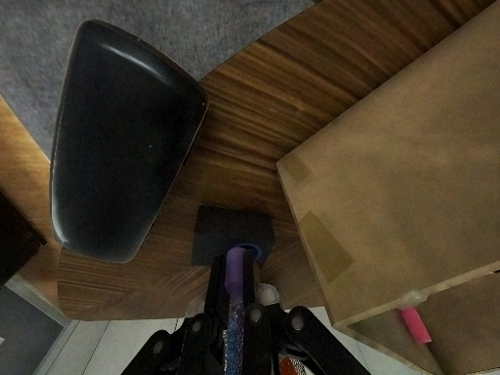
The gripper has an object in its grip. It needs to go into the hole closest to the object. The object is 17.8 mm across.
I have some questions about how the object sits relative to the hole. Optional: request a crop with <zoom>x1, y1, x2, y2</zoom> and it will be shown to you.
<zoom>170, 210, 290, 330</zoom>
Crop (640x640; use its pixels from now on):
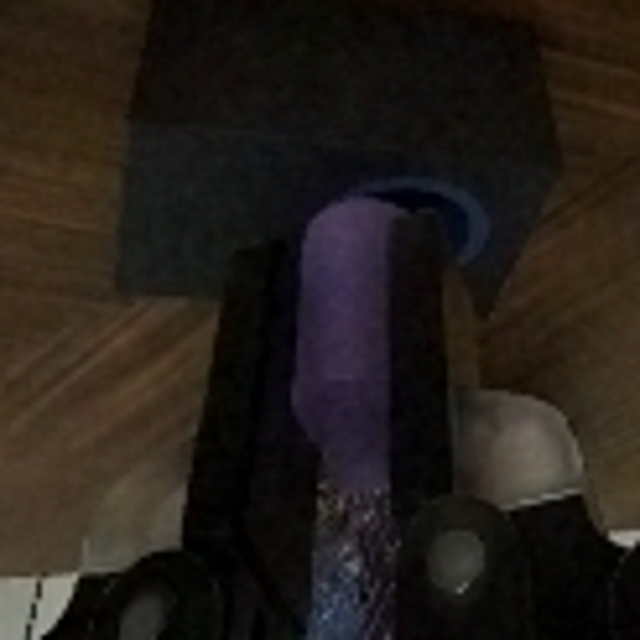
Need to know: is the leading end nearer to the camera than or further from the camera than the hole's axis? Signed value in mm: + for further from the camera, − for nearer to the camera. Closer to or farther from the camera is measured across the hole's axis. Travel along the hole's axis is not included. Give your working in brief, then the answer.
Leading end at (363, 236), hole at (401, 233)
Gap along the axis ≈ 8.6 mm
Pushed straight in, it lands at (362, 185)
Its miss has a component of 50.2 px nearer to the camera
Scale that way ≈ 4.06 px/mm
Offset = 50.2 / 4.06 = 12.4 mm
Answer: -12.4
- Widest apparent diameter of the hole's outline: 142 px
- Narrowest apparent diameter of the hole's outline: 85 px
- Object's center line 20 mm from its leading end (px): (362, 369)
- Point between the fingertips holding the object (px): (355, 274)
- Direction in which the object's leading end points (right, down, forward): [-0.04, -0.54, 0.84]
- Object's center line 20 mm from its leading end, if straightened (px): (366, 373)
